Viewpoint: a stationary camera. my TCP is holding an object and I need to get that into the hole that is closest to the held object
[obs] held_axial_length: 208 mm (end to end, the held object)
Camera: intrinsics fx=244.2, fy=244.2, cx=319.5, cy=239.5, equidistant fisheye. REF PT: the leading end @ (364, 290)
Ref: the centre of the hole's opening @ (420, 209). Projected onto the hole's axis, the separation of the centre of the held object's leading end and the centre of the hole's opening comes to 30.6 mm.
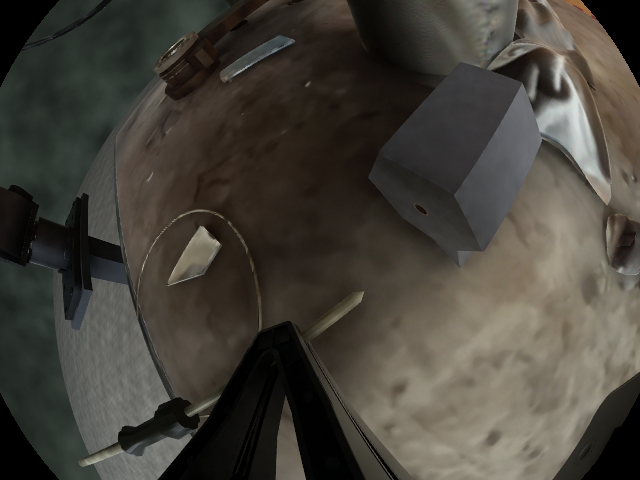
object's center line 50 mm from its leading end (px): (241, 380)
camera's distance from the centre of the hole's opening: 7.8 cm
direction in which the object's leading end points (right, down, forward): [0.79, -0.60, 0.12]
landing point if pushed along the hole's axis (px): (425, 217)
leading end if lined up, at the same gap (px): (357, 285)
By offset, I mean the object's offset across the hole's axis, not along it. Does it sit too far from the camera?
Yes.
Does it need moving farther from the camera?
No.
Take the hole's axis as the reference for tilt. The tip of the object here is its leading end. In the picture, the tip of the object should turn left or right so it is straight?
left
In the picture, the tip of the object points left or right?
right
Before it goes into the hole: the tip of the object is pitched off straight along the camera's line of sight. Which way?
Away from the lens
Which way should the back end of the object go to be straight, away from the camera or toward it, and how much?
Away from the camera, 11 degrees.
